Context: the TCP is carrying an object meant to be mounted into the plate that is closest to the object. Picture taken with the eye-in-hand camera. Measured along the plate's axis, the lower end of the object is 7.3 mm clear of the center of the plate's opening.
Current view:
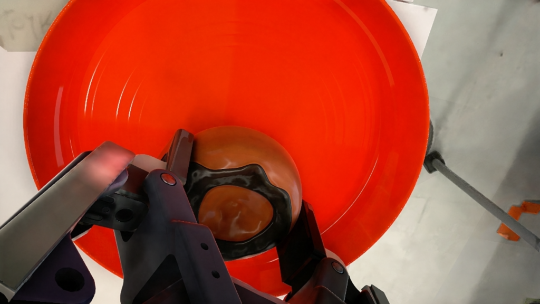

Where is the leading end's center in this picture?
(231, 185)
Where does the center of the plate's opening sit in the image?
(236, 155)
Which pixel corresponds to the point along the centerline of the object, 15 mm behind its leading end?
(233, 203)
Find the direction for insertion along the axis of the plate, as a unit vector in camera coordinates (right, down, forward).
[-0.13, -0.44, 0.89]
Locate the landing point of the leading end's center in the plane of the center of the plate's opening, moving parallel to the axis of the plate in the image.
(230, 177)
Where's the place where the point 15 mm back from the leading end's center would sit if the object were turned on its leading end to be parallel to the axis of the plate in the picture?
(233, 203)
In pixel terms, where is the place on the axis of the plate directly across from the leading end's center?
(237, 162)
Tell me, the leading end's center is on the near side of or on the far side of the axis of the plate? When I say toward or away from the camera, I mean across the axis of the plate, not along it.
Far side
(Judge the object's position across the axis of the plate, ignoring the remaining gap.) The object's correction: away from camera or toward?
Toward the camera.
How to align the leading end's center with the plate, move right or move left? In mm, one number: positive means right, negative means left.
3.5
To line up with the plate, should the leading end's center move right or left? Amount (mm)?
3.5 mm right
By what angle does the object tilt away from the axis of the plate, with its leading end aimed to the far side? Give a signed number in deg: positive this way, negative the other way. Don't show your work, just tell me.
0
